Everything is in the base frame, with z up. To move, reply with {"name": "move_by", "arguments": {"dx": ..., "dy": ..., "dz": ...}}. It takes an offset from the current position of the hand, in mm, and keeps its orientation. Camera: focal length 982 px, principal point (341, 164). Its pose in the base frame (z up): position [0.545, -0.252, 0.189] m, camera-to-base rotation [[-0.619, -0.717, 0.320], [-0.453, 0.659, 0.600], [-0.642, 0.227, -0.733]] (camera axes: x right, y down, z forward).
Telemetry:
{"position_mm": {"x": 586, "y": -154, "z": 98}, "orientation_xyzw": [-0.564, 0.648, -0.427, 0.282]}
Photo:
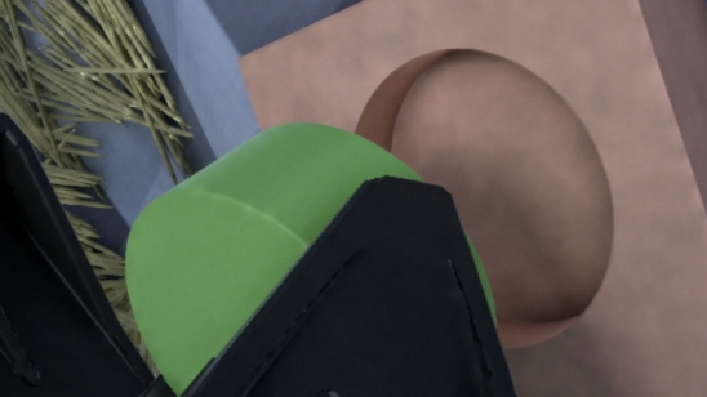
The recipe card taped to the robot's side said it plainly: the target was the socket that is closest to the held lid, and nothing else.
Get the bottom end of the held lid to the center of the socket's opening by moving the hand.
{"name": "move_by", "arguments": {"dx": 2, "dy": -1, "dz": -34}}
